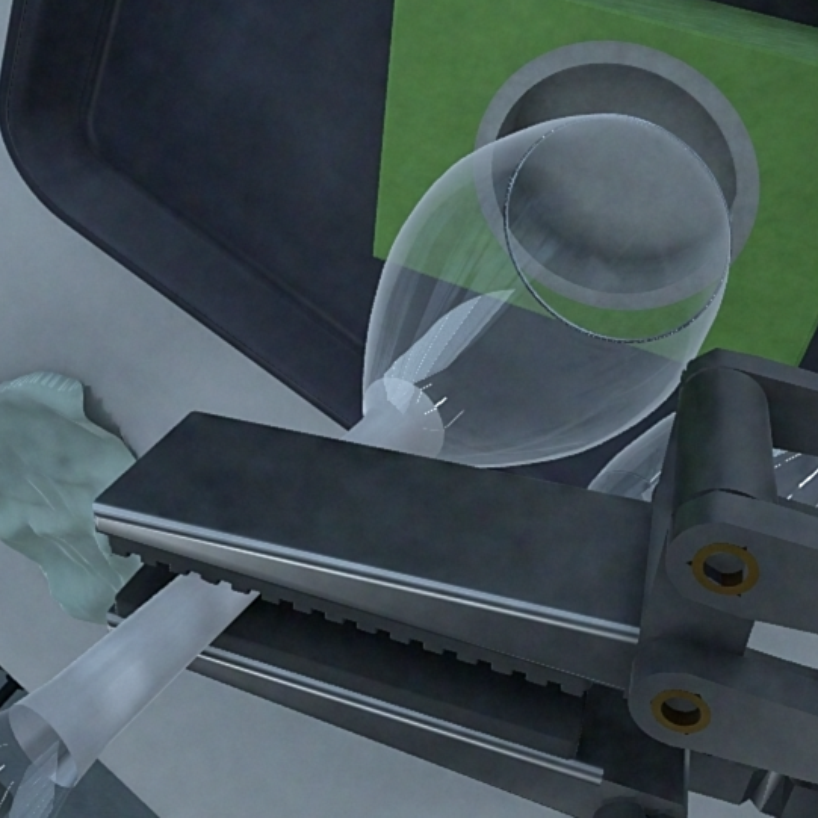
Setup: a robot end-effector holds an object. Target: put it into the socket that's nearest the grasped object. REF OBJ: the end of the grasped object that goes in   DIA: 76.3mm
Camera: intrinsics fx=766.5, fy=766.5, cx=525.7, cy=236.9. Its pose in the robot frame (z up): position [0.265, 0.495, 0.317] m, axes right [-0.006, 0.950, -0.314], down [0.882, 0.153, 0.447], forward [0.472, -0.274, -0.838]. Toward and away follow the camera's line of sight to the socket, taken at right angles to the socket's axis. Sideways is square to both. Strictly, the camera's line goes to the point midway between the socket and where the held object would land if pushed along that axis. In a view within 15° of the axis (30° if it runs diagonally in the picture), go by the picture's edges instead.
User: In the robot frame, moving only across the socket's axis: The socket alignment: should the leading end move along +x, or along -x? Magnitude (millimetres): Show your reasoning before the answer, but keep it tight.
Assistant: Move right ≈ -7.5 mm, along [0.37, 0.93, 0.00]
Move farther from the camera ≈ -2.7 mm, along [0.93, -0.37, 0.00]
x: -7.5 × 0.37 + -2.7 × 0.93 = -5.3 mm
Answer: 5.3 mm -x

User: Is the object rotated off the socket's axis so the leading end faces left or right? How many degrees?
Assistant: 10° right

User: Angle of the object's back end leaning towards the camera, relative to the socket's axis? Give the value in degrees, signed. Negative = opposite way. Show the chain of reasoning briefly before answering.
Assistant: If it were straight, the object would be seen about 30° from end-on
It's seen about 27° from end-on
Its back end leans 30 - 27 = 3° closer to the camera, so its leading end points farther from the camera
Answer: 3

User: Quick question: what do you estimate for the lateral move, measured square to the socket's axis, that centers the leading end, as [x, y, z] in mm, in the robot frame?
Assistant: [-5.3, -6.0, 0.0]

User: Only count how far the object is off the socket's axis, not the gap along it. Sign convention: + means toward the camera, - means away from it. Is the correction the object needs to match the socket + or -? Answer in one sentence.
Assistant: The correction is +.

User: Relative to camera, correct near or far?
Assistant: Near

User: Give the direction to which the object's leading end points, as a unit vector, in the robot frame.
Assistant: [0.13, 0.13, -0.98]
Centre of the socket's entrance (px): [608, 186]
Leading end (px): [611, 232]
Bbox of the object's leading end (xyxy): [504, 113, 732, 342]
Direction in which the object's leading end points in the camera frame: [0.43, -0.31, 0.85]
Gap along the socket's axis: 20.8 mm
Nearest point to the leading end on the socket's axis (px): [592, 213]
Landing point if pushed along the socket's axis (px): [625, 203]
